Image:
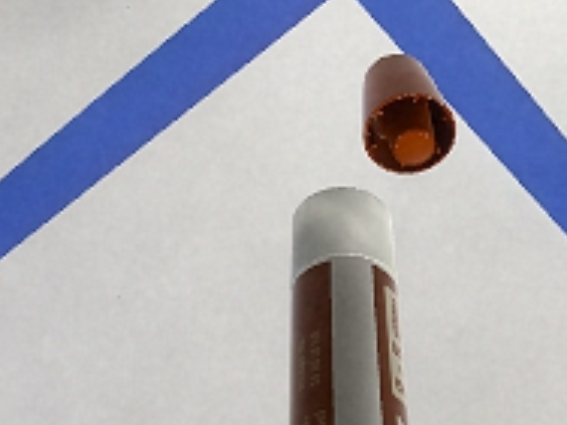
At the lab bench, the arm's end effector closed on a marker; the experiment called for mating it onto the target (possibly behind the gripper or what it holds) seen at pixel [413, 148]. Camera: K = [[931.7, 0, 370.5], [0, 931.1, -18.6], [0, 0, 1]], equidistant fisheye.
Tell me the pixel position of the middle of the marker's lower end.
[341, 222]

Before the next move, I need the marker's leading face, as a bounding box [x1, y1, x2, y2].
[292, 186, 391, 256]

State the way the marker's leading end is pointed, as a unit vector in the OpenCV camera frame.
[-0.04, -0.50, 0.87]

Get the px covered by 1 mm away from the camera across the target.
4.2

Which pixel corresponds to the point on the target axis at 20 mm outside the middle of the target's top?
[429, 206]

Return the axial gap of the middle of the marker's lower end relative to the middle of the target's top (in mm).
19.9 mm

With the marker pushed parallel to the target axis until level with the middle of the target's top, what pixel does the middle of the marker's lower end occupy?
[334, 162]

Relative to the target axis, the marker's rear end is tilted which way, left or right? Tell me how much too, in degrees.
Left, 5 deg

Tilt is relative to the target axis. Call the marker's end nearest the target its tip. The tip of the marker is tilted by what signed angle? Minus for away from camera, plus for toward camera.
+8°
